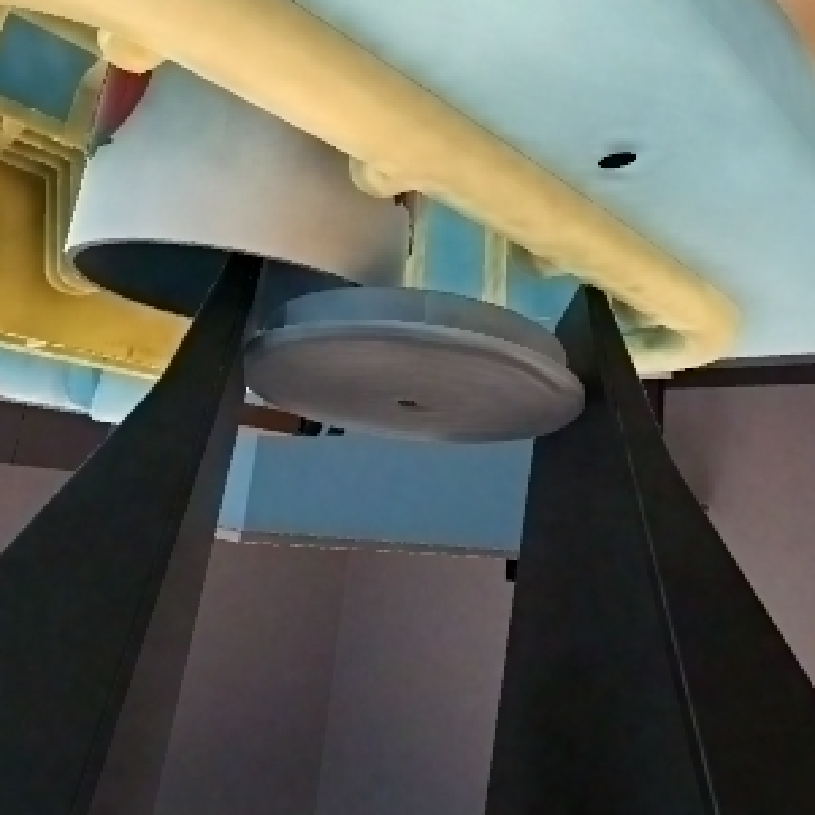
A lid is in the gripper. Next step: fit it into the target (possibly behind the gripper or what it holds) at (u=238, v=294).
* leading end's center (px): [414, 350]
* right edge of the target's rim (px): [391, 317]
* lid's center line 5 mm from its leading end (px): [410, 385]
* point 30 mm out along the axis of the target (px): [197, 521]
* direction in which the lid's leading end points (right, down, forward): [0.11, -0.91, 0.39]
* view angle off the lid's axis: 69.6°
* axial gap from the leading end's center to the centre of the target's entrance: 0.42 cm
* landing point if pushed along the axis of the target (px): [417, 321]
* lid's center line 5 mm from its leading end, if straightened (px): [410, 386]
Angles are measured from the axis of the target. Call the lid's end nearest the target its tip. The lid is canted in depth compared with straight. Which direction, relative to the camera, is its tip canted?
Away from the camera
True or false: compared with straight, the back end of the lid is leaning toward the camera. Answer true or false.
true
